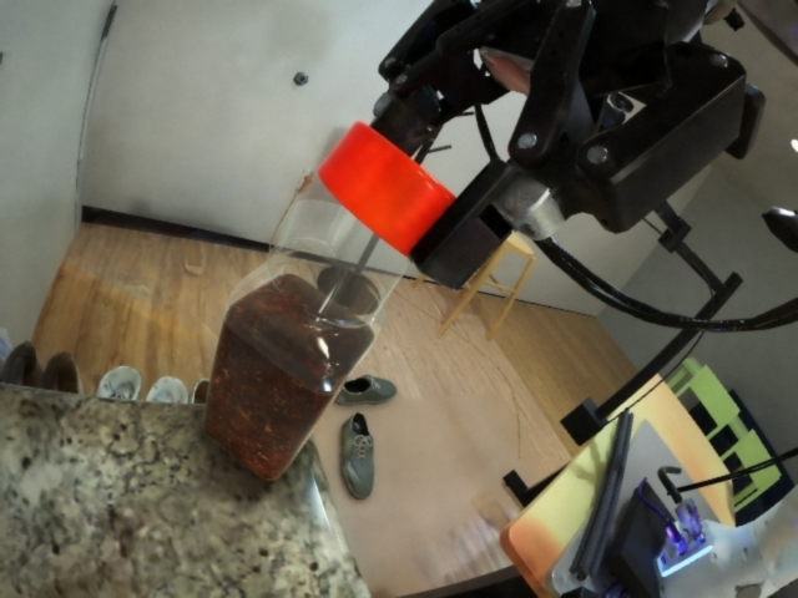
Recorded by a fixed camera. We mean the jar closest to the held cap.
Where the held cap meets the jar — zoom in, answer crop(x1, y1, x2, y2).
crop(180, 60, 500, 380)
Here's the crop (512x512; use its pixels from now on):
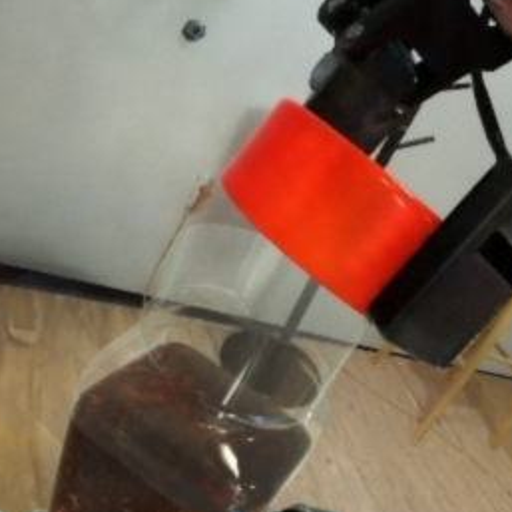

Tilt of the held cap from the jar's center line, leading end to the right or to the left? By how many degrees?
Left, 10°

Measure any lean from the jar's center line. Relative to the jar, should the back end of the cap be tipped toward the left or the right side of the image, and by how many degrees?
Toward the left side, 10 degrees

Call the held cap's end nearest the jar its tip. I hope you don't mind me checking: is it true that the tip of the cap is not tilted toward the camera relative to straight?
No

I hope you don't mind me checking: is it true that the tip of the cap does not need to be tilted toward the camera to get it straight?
Yes

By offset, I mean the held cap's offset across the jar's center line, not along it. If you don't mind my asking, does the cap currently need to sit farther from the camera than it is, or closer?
farther
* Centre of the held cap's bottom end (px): (324, 254)
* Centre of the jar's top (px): (272, 280)
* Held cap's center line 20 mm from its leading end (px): (383, 183)
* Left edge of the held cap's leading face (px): (221, 175)
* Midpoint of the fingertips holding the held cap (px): (317, 269)
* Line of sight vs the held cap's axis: 80°
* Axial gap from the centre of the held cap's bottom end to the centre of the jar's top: 14.0 mm
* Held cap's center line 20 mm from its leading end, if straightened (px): (369, 175)
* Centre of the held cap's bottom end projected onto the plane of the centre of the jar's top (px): (295, 305)
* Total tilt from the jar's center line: 14°
